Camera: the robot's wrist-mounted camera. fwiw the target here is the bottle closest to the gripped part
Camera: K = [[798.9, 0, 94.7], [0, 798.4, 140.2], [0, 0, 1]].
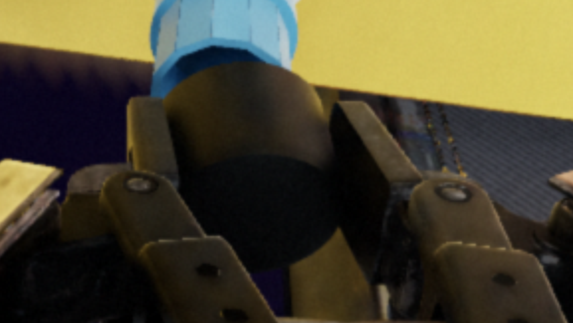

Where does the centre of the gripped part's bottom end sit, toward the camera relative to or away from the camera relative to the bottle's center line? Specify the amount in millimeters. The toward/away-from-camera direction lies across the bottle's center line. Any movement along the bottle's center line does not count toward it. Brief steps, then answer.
Leading end at (236, 127), bottle at (219, 98)
Gap along the axis ≈ 5.4 mm
Pushed straight on, it lands at (236, 113)
Its miss has a component of 14.2 px away from the camera
Scale that way ≈ 3.6 px/mm
Offset = 14.2 / 3.6 = 3.9 mm
=> Away, 3.9 mm

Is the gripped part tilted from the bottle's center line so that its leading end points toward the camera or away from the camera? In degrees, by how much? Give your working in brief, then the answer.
If it were straight, the gripped part would be seen about 37° from end-on
It's seen about 43° from end-on
Its rear end leans 43 - 37 = 6° away from the camera, so its leading end points toward the camera
=> Toward, 6°

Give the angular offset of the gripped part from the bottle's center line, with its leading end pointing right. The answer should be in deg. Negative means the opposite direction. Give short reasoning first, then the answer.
Leading end at (236, 127)
20 mm back along its center line: (248, 194)
If it were straight, that would be at (236, 187)
The difference has a component of 11.8 px right
At about 5.02 px/mm, that's 11.8 / 5.02 = 2.4 mm
Its rear end leans asin(2.4 / 20) = 7° that way, so its leading end points left
=> -7

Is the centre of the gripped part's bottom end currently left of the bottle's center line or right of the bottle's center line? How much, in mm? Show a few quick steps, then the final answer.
Leading end at (236, 127), bottle at (219, 98)
Gap along the axis ≈ 5.4 mm
Pushed straight on, it lands at (236, 113)
Its miss has a component of 17.1 px right
Scale that way ≈ 4.49 px/mm
Offset = 17.1 / 4.49 = 3.8 mm
=> Right, 3.8 mm
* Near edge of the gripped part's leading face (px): (239, 60)
